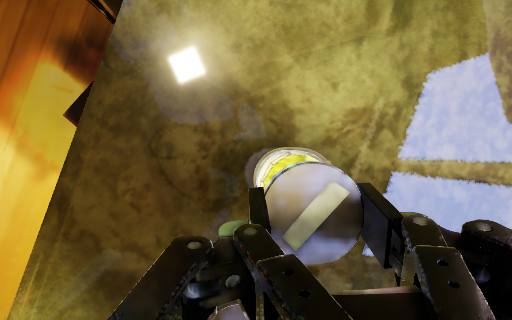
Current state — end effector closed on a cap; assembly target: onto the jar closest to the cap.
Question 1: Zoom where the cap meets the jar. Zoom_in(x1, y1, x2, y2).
zoom_in(190, 100, 410, 320)
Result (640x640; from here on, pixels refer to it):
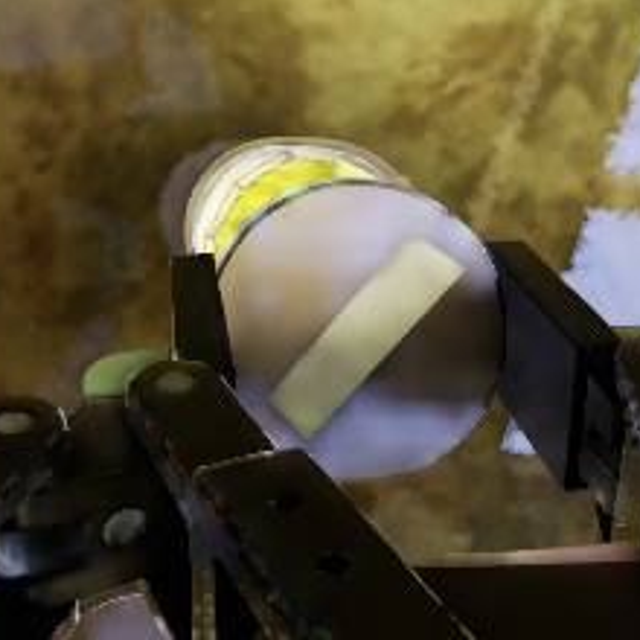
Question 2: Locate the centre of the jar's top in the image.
(326,267)
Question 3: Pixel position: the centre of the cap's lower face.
(346,319)
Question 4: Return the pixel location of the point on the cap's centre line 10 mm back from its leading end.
(357,328)
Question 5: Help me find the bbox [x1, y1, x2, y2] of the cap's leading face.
[203, 176, 489, 462]
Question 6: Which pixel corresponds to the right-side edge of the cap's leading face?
(490,318)
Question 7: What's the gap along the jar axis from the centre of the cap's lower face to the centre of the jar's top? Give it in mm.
Unclear from nearly end-on: about 0 to 11 mm. A look from the side would help.
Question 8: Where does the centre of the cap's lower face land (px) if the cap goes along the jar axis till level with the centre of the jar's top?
(341,315)
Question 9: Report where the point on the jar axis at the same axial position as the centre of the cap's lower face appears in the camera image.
(331,270)
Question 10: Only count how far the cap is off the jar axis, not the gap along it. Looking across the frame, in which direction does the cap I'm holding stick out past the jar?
To the right.
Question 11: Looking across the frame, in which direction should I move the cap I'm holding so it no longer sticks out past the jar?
To the left.
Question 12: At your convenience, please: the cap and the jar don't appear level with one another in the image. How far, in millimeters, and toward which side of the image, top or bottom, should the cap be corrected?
Toward the top, 8 mm
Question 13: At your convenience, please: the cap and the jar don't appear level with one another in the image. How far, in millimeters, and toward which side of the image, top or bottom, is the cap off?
Toward the bottom, 8 mm
